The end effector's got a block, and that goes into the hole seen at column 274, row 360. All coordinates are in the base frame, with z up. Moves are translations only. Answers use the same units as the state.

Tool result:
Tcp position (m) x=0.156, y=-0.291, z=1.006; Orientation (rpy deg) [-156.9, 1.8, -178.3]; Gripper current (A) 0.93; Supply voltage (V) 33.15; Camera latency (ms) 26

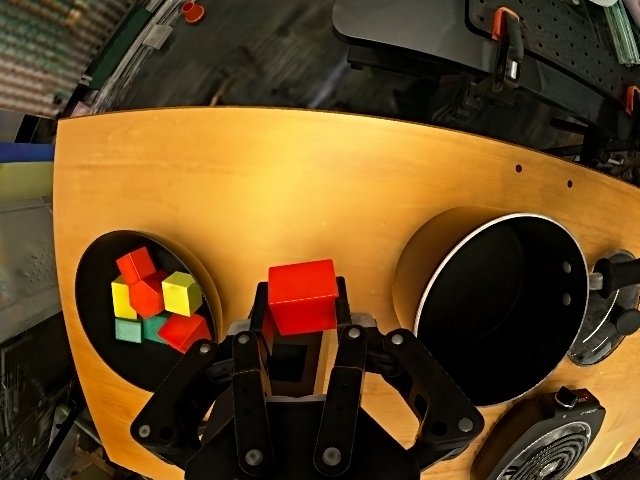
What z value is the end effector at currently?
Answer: 1.006 m
